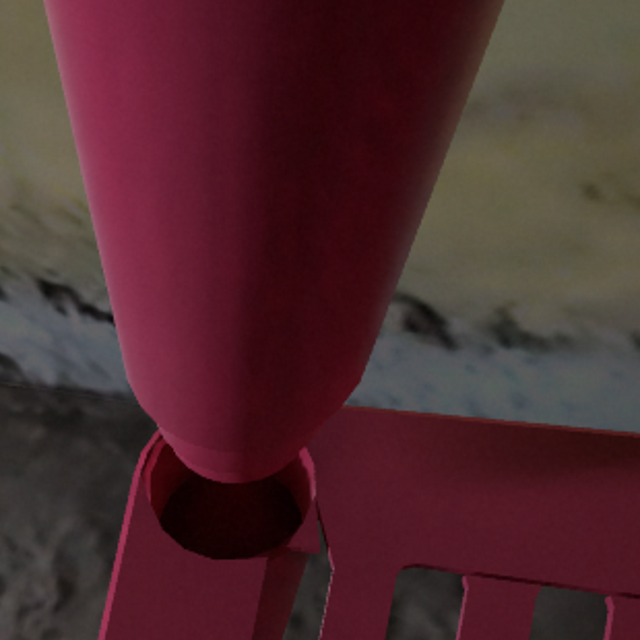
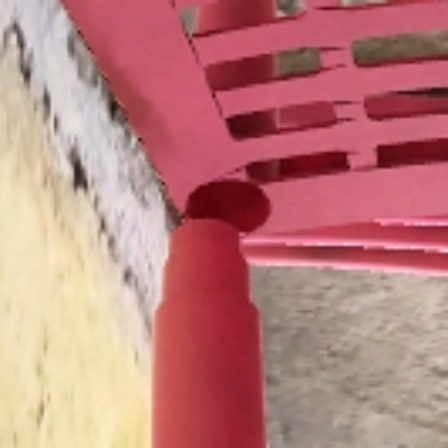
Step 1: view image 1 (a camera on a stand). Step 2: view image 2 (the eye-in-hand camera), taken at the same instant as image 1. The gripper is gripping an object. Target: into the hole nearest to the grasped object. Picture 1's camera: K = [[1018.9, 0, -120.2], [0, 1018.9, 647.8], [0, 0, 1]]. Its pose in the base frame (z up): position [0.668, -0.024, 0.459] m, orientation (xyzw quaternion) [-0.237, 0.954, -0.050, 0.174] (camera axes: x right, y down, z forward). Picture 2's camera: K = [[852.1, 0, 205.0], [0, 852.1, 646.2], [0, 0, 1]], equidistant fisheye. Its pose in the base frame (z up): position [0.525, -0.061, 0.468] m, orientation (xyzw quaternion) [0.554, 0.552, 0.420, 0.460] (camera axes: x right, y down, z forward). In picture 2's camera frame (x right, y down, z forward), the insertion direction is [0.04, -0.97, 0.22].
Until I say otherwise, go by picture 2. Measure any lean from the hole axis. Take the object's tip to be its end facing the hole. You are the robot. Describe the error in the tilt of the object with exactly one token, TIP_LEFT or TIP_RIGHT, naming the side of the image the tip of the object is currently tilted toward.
TIP_LEFT
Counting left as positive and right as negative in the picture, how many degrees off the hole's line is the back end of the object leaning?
-3°
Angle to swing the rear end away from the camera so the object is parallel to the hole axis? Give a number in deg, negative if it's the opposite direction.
+2
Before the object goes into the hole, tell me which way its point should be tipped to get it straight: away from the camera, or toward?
Toward
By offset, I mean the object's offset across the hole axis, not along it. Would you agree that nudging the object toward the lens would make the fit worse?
No
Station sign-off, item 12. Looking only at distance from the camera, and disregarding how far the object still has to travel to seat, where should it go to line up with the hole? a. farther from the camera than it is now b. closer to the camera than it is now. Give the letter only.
b
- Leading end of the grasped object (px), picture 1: (238,414)
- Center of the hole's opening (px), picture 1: (230,484)
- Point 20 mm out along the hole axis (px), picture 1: (232,428)
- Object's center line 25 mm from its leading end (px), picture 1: (244,335)
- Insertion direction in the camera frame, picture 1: [0.31, 0.18, 0.93]
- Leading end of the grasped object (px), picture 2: (205,242)
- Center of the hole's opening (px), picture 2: (228,207)
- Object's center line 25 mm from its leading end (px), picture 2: (206,322)
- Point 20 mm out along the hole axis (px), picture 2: (226,267)
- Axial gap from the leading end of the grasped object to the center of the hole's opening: 11 mm
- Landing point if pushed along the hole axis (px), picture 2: (207,211)
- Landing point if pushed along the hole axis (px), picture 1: (237,445)
